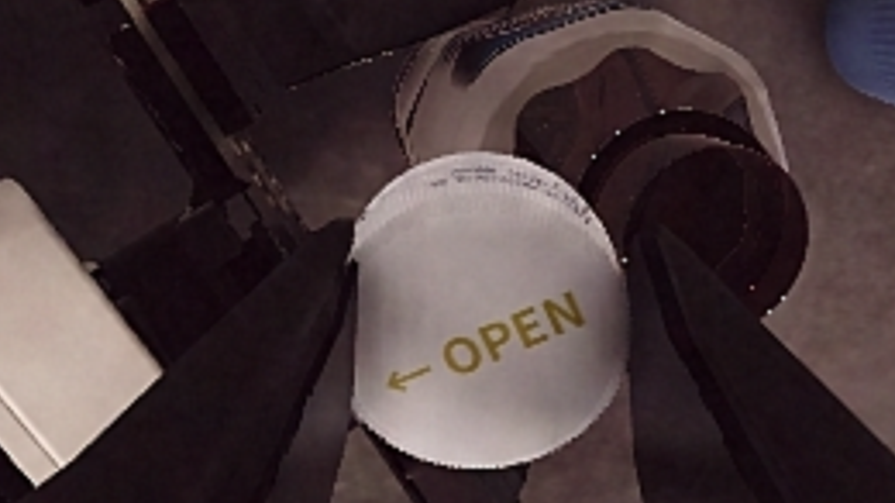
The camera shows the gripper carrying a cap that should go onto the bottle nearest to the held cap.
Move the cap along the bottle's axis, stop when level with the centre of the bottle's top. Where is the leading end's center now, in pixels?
(471, 267)
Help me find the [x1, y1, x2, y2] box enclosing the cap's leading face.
[344, 151, 611, 397]
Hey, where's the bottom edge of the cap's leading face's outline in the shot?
(479, 397)
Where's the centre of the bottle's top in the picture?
(717, 243)
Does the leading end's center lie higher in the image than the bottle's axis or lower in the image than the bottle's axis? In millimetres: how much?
1.7 mm lower
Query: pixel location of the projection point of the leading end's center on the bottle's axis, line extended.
(738, 255)
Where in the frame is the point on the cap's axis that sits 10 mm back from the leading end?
(479, 320)
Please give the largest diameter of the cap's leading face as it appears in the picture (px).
267
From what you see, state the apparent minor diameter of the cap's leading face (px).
245
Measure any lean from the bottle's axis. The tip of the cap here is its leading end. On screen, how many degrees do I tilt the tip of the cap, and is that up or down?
7°, down
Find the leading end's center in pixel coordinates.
(478, 281)
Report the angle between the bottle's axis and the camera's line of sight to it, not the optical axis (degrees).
27
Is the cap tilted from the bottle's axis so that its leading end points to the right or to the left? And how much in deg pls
8° right
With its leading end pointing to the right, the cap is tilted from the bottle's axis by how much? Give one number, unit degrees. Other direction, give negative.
+8
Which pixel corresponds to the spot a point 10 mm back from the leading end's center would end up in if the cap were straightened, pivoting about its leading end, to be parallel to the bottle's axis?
(492, 308)
